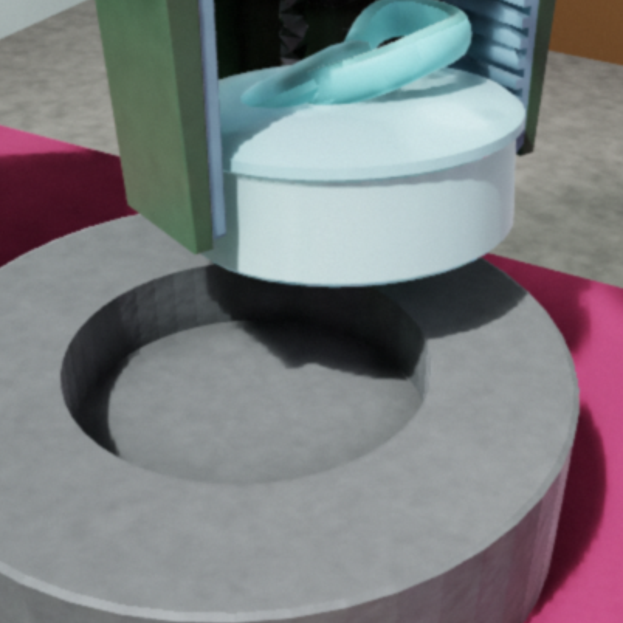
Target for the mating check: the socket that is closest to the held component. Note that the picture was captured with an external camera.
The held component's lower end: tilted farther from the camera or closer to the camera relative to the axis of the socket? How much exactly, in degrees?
closer, 8°
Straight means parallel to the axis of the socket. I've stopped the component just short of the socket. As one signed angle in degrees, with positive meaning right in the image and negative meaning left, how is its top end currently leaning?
-3°
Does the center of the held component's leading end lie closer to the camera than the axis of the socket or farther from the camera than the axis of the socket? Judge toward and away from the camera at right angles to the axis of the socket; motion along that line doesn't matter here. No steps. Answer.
farther
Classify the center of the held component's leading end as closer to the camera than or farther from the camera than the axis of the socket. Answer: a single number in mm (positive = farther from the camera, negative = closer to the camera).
27.3
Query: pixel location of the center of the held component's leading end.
(350, 220)
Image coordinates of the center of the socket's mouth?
(250, 357)
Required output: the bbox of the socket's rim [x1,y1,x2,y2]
[60, 262, 432, 483]
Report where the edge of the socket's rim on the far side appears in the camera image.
(256, 261)
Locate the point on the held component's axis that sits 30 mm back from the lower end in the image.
(343, 67)
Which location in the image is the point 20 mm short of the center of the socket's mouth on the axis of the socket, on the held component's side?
(246, 264)
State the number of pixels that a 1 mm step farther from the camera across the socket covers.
3.3
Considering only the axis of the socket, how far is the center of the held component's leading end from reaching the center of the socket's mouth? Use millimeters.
13.2 mm
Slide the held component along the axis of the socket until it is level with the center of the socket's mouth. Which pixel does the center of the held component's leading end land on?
(349, 277)
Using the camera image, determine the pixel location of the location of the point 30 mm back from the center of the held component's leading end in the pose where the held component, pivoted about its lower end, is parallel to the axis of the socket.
(354, 75)
